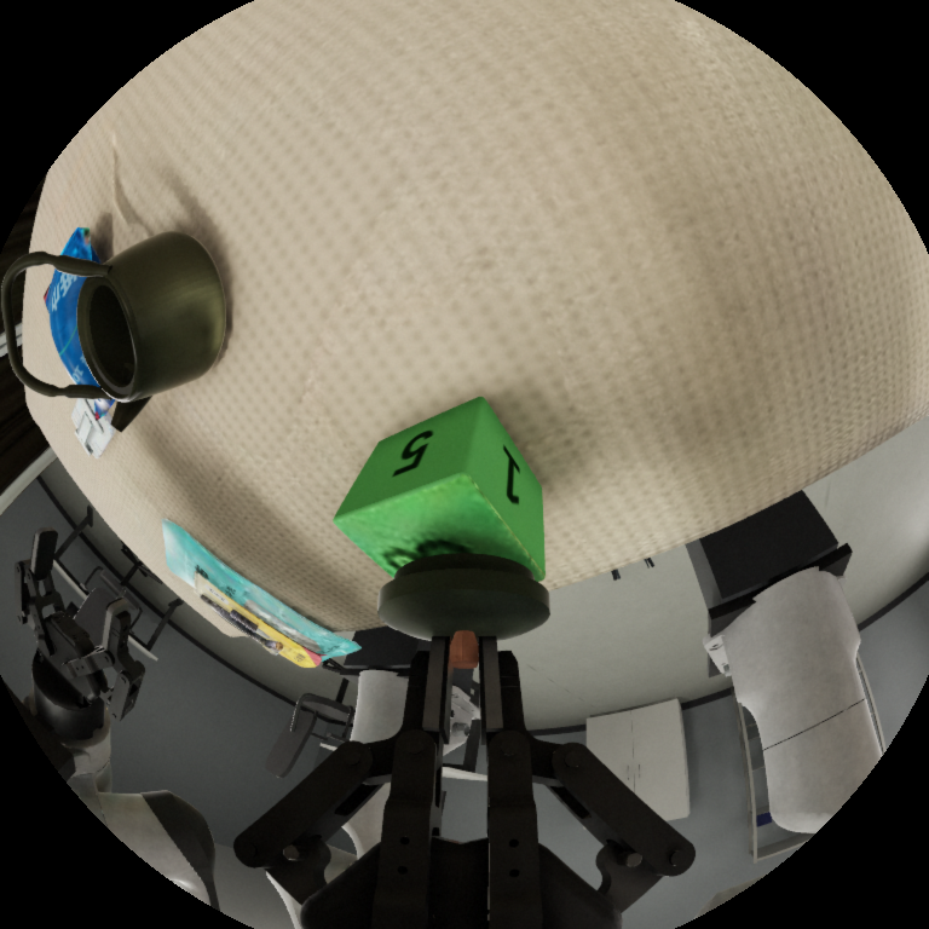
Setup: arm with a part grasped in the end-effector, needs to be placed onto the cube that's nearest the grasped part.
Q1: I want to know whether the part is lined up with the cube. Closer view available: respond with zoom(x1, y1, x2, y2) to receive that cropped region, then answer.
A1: zoom(250, 370, 720, 840)
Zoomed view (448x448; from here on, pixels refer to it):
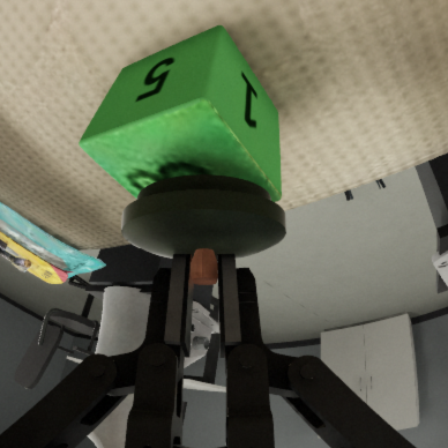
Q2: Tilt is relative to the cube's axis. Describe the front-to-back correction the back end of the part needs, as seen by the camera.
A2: Leaning toward the camera
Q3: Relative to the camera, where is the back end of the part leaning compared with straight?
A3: Away from the camera
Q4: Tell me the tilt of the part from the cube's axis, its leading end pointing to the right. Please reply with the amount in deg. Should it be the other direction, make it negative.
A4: -9
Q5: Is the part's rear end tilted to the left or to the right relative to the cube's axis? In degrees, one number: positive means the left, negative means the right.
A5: -9
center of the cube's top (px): [178, 176]
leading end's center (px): [204, 206]
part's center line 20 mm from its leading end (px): [203, 251]
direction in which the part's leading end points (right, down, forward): [0.00, -0.73, 0.68]
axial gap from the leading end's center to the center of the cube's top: 12.2 mm
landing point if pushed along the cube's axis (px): [207, 183]
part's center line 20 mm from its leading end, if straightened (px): [196, 247]
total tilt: 14°
